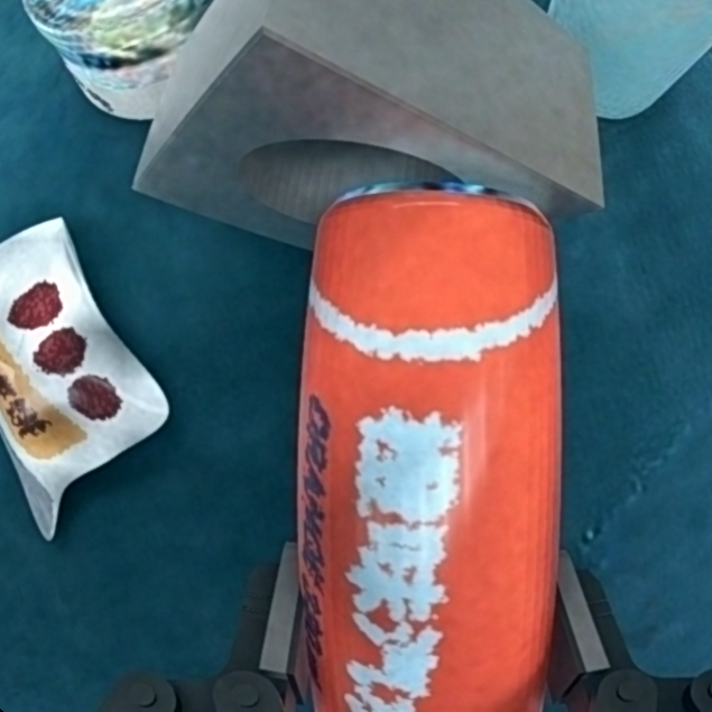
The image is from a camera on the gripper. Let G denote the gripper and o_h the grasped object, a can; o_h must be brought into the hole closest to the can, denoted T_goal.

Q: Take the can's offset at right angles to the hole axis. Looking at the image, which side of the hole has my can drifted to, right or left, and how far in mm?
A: Right, 19.9 mm

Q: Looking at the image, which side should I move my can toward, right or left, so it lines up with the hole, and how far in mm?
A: Left, 19.9 mm

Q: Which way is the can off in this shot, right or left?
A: It's off to the right.

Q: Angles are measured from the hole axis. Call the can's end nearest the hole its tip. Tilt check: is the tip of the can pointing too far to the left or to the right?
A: left

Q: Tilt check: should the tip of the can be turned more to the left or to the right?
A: right

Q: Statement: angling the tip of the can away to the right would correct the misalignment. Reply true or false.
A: true

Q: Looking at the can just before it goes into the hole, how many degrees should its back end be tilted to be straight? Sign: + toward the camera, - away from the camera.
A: +4°
